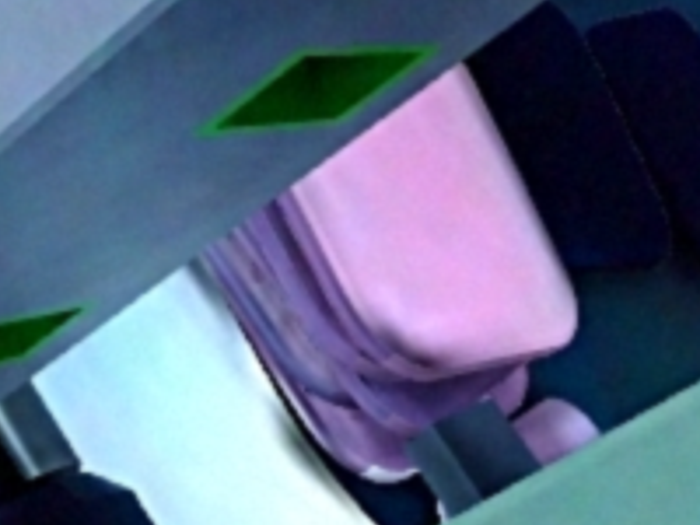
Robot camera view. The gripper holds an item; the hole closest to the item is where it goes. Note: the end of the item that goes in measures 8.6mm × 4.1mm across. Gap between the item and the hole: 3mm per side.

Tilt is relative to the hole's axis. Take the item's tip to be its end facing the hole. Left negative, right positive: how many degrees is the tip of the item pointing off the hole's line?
-5°
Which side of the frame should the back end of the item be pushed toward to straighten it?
Left
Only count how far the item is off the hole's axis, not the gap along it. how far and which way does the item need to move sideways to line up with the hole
3.9 mm right
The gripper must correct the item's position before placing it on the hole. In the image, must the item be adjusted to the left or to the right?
To the right
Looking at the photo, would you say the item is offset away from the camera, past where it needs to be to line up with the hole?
Yes
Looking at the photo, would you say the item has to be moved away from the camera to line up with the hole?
No
